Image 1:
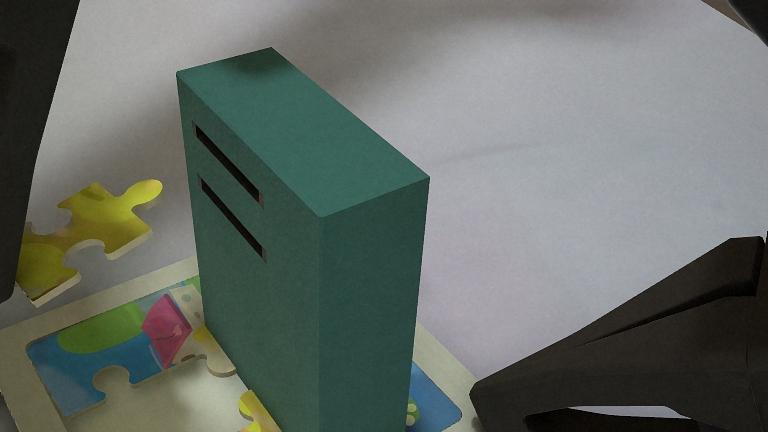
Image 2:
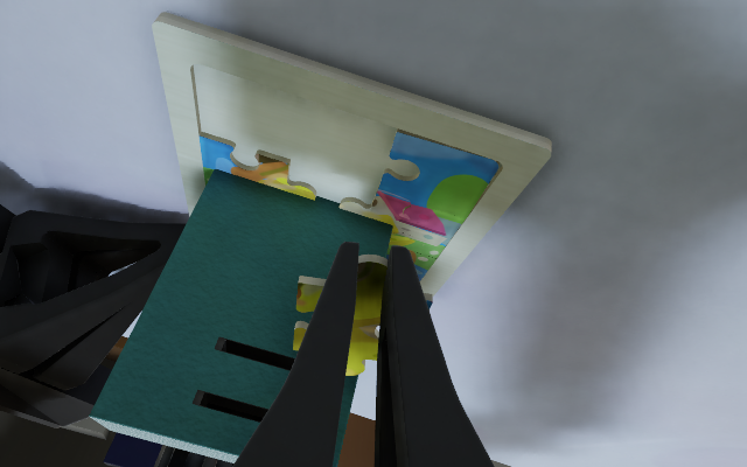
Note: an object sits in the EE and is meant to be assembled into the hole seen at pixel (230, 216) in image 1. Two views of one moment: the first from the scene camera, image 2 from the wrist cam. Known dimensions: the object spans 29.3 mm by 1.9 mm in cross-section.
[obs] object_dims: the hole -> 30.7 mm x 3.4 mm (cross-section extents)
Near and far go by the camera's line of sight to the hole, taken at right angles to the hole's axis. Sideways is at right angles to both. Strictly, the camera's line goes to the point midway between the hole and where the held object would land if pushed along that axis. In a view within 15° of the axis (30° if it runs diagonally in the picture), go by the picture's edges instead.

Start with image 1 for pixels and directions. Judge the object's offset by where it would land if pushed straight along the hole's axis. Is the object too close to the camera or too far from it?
Too far
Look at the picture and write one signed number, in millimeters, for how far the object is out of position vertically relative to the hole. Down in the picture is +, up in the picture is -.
-12.2 mm
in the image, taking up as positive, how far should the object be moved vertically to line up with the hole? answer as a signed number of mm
-12.2 mm
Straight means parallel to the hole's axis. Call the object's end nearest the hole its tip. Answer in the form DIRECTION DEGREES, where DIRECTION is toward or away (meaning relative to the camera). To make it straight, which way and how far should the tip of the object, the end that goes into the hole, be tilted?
away 2
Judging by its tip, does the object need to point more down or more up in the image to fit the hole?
down
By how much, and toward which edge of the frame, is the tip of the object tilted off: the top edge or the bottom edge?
13° toward the top edge
